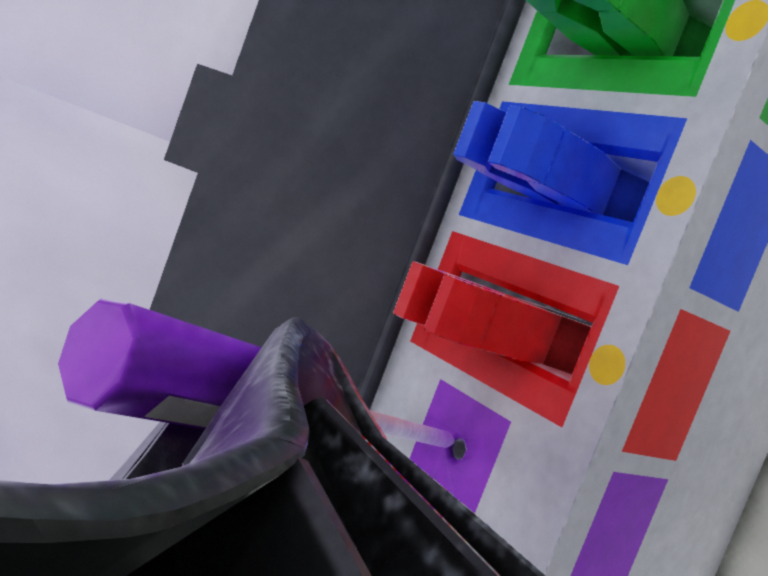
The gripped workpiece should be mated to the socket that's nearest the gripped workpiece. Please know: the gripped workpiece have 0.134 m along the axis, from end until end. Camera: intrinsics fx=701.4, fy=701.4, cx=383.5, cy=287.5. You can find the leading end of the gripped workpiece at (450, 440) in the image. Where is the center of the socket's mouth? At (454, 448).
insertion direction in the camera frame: [0.75, 0.24, 0.61]
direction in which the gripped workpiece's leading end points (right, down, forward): [0.49, 0.28, 0.82]
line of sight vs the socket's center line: 44 deg
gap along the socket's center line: 3.9 mm
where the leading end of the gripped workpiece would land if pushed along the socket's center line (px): (459, 442)

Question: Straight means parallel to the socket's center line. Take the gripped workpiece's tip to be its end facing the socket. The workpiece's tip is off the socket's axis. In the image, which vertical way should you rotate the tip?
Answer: Up

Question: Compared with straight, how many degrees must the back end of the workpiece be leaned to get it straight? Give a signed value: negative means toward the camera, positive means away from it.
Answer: +19°

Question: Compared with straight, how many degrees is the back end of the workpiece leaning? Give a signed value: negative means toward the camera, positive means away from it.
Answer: -19°

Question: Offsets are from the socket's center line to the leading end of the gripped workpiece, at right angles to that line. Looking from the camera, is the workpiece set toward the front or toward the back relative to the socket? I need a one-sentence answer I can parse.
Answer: It is set toward the front.
